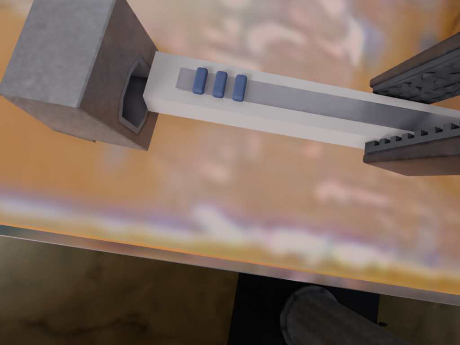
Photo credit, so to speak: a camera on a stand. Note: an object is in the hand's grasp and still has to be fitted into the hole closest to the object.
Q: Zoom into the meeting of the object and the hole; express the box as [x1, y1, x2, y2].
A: [110, 0, 380, 270]
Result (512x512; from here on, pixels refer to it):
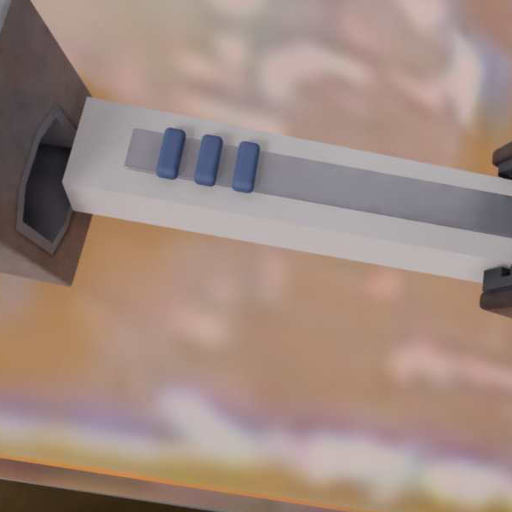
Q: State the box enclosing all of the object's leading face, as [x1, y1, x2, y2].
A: [61, 96, 95, 210]
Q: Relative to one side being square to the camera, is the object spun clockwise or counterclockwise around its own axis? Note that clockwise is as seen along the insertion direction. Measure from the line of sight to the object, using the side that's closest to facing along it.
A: clockwise
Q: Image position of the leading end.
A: [79, 154]
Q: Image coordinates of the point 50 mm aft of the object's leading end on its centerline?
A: [333, 200]
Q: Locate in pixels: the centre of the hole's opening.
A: [53, 182]
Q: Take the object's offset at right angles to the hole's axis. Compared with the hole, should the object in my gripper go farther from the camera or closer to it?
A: It should go closer to the camera.
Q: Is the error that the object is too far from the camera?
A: Yes
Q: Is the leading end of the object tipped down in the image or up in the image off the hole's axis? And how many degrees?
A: up, 1.0°
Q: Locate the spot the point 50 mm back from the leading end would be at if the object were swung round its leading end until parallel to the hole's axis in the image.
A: [338, 194]
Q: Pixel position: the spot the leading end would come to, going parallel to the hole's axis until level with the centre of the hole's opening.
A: [61, 151]
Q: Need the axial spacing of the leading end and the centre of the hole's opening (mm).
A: 4.0 mm
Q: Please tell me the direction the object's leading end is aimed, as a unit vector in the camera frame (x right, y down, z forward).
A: [-0.99, -0.17, -0.02]
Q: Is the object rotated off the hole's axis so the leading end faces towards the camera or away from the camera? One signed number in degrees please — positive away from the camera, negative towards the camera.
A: -12.5
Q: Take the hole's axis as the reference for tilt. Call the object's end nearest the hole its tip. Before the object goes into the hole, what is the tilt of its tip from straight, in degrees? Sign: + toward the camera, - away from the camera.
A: +12.5°
